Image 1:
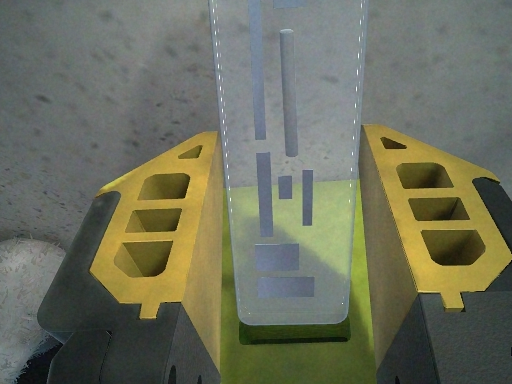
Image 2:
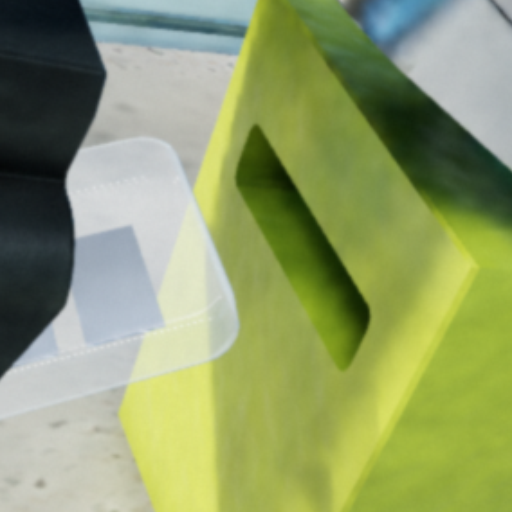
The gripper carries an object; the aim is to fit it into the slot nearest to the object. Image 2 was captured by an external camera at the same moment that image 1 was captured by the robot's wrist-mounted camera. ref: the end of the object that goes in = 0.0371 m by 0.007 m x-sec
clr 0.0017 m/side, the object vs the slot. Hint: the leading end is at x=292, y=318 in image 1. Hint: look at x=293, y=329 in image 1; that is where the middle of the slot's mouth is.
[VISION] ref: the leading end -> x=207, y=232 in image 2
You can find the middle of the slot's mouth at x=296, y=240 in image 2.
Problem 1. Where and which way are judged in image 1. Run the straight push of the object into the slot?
Not yet. Tilt the object's rear end 8° left and 24° closer to the camera, pivoting on its leading end. Then slide it straight in.
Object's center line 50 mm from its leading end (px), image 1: x=290, y=197
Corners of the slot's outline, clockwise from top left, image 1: x=239, y=317, x=348, y=313, x=351, y=341, x=238, y=345
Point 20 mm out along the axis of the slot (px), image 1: x=289, y=310
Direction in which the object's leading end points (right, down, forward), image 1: [0.05, 0.84, 0.54]
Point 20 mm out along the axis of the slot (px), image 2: x=145, y=233
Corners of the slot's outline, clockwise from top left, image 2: x=254, y=118, x=374, y=315, x=343, y=379, x=232, y=179
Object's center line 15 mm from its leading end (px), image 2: x=82, y=263
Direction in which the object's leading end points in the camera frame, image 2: [0.92, -0.27, 0.28]
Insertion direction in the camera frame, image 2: [0.80, -0.02, 0.60]
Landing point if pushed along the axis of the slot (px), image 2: x=295, y=236
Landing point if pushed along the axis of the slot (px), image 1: x=295, y=330
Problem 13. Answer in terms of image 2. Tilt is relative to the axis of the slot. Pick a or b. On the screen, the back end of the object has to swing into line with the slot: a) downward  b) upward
b
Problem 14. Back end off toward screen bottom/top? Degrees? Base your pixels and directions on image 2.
Toward screen bottom, 17°
